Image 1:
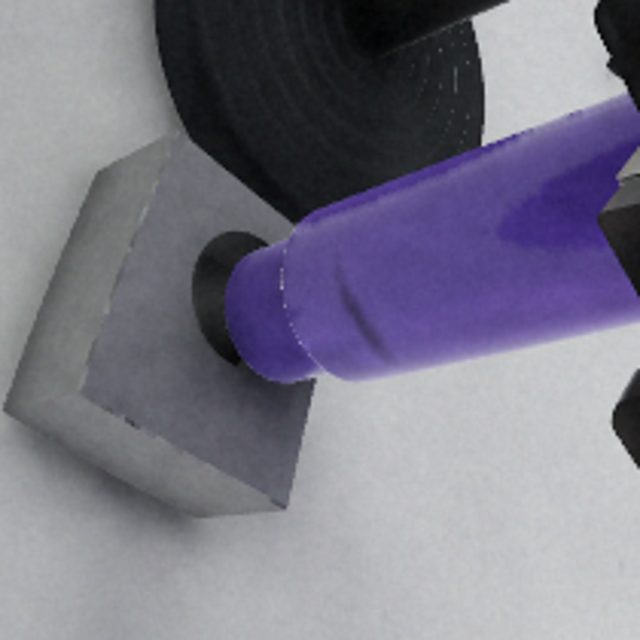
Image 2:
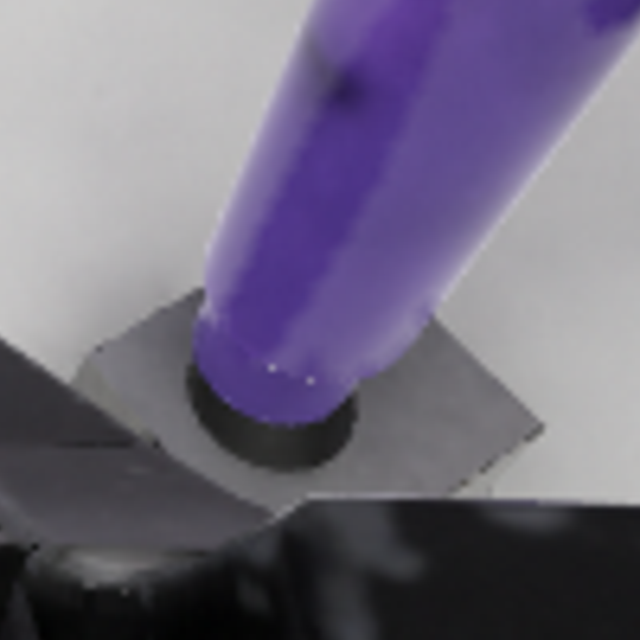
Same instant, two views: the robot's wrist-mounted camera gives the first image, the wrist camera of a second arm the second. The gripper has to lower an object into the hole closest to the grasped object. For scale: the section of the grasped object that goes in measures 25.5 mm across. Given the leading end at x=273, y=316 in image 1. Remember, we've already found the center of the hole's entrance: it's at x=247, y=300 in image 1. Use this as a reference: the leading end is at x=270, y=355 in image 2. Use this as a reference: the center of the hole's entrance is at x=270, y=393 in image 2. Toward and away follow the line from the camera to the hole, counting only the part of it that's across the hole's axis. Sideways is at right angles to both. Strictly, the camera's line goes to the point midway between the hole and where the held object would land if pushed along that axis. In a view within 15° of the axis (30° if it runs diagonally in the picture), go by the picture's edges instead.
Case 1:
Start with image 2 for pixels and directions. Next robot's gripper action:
Shift the object 3 mm right and 3 mm to the near side. Then slide it straight in.
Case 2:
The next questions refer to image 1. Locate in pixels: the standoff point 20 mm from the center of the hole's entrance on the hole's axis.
x=315, y=279
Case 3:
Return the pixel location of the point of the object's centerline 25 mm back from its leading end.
x=363, y=290
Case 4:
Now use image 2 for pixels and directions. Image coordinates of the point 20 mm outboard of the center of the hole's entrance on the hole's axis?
x=307, y=332
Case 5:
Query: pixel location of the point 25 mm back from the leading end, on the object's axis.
x=316, y=274
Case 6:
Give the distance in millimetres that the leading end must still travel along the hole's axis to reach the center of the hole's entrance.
4 mm
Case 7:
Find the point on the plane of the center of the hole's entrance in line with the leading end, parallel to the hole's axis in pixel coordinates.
x=263, y=368
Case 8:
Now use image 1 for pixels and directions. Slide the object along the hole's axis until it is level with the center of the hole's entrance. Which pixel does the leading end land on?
x=259, y=320
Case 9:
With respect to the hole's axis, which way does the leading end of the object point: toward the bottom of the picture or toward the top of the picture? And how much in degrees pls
0 deg
